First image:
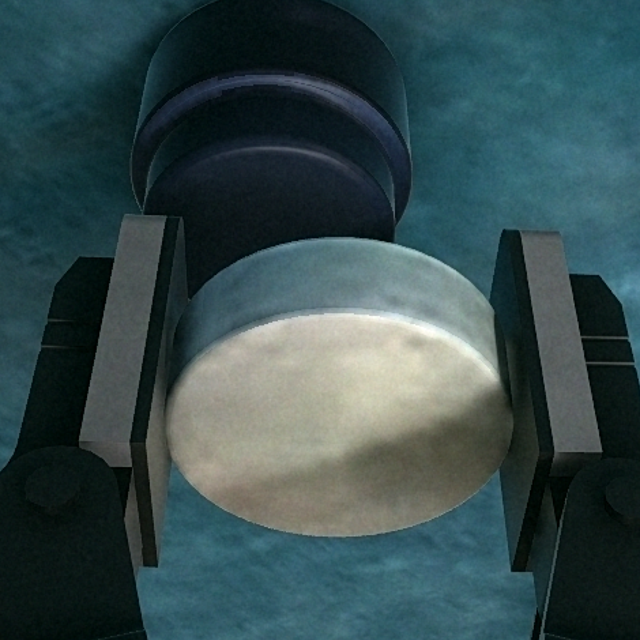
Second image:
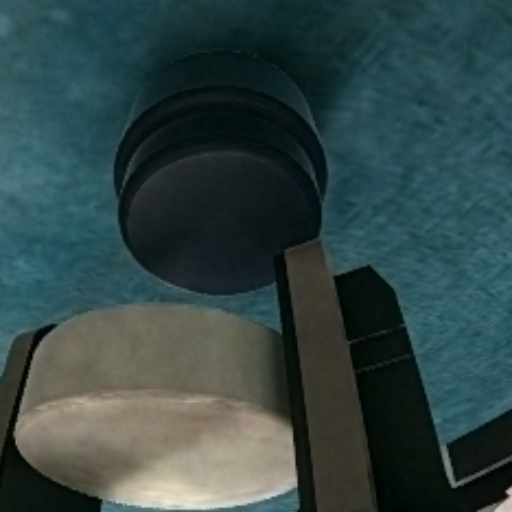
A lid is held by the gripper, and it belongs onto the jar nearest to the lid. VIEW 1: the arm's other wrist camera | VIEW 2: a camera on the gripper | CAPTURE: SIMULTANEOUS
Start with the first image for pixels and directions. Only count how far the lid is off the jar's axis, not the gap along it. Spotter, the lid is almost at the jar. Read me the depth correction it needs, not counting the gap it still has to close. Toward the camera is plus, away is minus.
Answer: -4.4 mm
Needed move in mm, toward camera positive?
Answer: -4.4 mm
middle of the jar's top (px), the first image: (269, 242)
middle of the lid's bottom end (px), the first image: (340, 357)
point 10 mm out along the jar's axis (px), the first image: (266, 294)
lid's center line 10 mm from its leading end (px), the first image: (340, 420)
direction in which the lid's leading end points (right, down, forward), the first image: [-0.04, -0.71, 0.71]
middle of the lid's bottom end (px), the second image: (171, 389)
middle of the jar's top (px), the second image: (219, 232)
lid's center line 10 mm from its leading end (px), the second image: (167, 453)
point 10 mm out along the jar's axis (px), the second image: (219, 276)
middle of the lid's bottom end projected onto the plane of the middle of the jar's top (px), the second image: (181, 266)
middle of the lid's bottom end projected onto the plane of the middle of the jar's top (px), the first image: (340, 220)
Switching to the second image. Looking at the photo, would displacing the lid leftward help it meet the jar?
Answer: No
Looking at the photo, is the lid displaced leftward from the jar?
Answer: Yes
